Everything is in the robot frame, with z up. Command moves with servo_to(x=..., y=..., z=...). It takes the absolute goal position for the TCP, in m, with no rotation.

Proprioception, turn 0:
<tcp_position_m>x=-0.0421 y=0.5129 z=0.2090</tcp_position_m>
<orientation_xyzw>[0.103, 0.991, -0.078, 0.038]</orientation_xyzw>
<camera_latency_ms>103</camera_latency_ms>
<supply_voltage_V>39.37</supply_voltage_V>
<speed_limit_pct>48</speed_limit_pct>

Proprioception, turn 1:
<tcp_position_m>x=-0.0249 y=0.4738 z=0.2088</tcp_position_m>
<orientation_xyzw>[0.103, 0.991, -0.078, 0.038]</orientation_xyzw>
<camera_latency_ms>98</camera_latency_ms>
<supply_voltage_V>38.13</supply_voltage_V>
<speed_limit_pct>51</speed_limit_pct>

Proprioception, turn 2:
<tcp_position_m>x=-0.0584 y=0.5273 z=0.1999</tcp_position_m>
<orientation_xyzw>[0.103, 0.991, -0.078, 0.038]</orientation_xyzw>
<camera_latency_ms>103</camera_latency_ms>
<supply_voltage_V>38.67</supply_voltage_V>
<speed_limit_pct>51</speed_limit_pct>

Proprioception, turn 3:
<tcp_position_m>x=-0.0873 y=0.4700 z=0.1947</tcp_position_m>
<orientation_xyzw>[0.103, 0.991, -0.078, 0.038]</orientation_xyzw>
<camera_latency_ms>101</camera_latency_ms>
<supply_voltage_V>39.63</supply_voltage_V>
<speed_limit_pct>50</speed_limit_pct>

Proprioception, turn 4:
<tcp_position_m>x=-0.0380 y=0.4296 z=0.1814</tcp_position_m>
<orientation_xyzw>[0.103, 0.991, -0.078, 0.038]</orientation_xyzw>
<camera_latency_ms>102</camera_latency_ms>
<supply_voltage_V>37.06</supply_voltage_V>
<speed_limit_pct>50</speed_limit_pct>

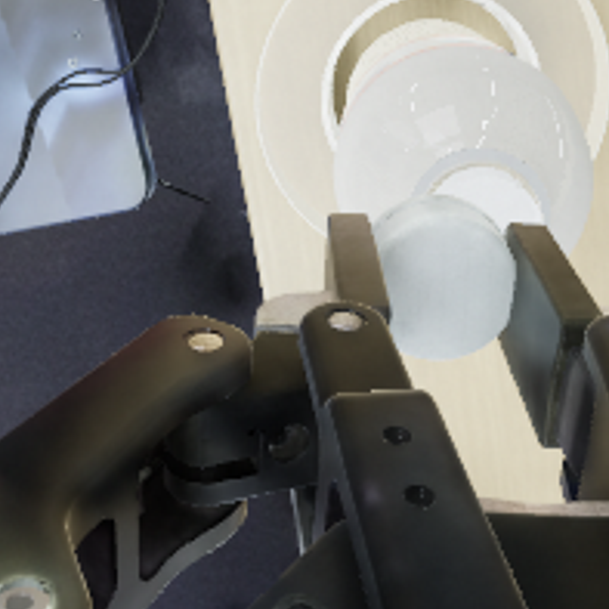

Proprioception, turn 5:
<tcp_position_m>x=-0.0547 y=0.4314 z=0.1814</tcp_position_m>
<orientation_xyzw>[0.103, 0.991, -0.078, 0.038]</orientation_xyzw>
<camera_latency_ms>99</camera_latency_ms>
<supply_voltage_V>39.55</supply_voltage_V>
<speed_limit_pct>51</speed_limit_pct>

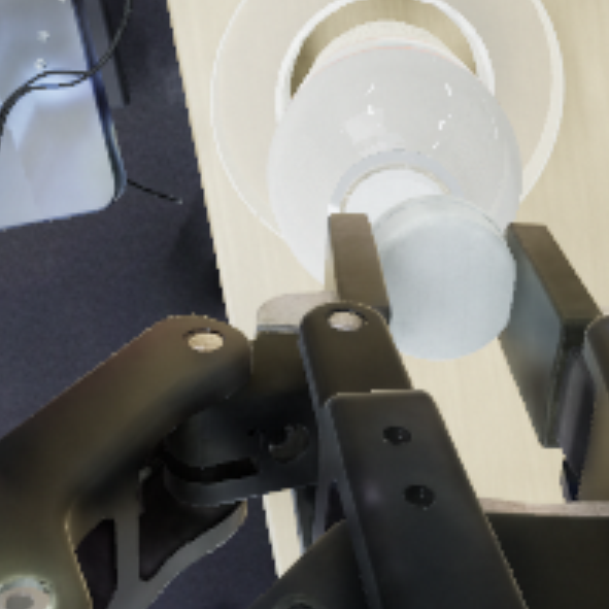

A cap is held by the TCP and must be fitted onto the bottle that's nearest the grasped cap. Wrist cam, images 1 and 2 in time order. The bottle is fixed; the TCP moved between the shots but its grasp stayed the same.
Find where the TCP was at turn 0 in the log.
x=-0.0421 y=0.5129 z=0.2090

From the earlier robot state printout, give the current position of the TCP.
x=-0.0547 y=0.4314 z=0.1814

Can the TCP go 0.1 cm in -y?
servo_to(x=-0.0547, y=0.4304, z=0.1814)
